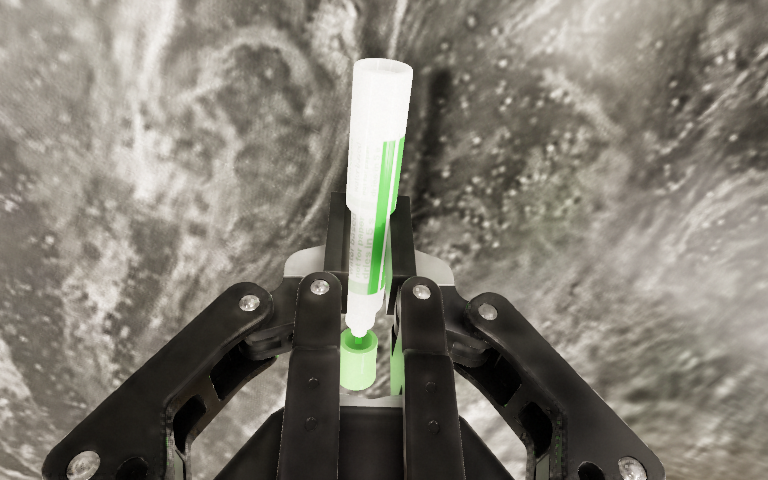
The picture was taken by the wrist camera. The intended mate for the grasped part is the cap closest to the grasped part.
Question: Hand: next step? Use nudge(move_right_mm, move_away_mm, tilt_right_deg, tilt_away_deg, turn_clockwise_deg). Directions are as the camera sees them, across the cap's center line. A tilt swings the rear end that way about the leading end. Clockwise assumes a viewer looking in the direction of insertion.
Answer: nudge(0.1, 2.5, -1, 5, 0)
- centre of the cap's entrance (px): [358, 339]
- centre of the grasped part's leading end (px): [358, 341]
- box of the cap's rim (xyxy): [344, 329, 372, 350]
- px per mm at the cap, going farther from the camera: 1.6
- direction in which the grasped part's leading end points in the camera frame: [-0.10, 0.80, 0.59]
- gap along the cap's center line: 1.5 mm
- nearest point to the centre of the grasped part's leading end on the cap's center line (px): [358, 337]
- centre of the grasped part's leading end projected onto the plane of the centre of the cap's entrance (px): [358, 343]
